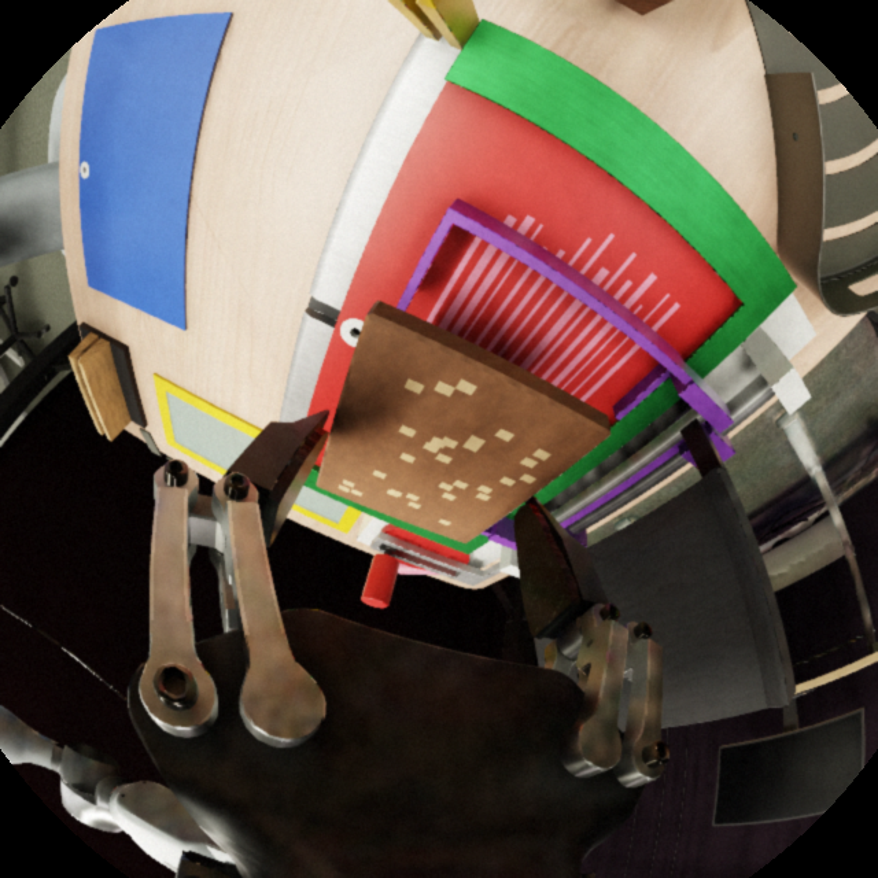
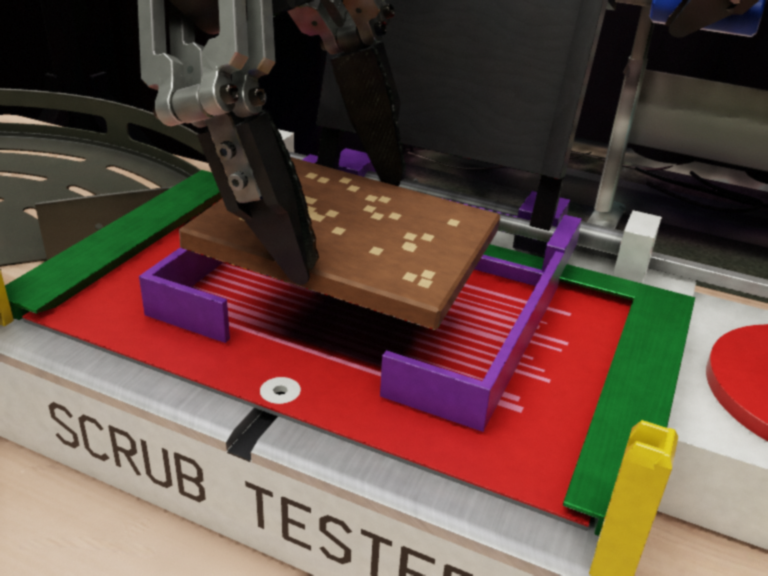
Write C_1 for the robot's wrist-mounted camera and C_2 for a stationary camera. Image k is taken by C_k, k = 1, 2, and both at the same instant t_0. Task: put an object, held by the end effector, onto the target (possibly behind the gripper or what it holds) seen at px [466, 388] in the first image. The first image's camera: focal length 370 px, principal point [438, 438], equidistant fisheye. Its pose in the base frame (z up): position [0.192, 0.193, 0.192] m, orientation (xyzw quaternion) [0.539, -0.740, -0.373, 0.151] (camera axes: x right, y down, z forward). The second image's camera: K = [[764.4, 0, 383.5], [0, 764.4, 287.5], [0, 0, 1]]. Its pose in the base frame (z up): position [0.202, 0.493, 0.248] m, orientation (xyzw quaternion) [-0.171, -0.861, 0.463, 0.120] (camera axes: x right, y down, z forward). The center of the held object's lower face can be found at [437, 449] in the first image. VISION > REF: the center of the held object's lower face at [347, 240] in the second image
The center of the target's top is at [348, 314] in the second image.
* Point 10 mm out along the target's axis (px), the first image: [463, 402]
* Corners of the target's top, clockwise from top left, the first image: [446, 80], [738, 298], [470, 530], [295, 453]
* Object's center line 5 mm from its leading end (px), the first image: [434, 459]
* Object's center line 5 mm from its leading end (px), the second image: [348, 229]
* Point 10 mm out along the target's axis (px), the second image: [348, 295]
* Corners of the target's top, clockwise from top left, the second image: [36, 322], [224, 197], [632, 307], [560, 516]
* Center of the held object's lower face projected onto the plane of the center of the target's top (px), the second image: [345, 322]
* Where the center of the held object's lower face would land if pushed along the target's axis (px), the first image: [453, 385]
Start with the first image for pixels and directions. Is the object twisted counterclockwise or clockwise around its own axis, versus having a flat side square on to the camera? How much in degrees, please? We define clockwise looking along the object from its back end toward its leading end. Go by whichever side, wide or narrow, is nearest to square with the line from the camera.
Clockwise, 14°
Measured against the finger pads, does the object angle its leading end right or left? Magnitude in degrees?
0°
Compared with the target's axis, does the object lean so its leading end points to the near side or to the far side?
Near side
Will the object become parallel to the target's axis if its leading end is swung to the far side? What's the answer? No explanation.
Yes
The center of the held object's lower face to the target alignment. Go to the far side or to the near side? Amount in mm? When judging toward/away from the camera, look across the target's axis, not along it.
Far side, 0.3 mm
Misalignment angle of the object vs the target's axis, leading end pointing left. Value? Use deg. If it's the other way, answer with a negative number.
0
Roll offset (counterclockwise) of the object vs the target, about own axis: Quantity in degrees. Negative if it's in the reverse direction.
+3
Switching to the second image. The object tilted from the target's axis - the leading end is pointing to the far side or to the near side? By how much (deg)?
Far side, 1°
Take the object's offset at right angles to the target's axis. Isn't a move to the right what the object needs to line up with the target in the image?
Yes
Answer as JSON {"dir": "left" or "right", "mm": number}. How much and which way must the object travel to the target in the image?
{"dir": "right", "mm": 1.1}
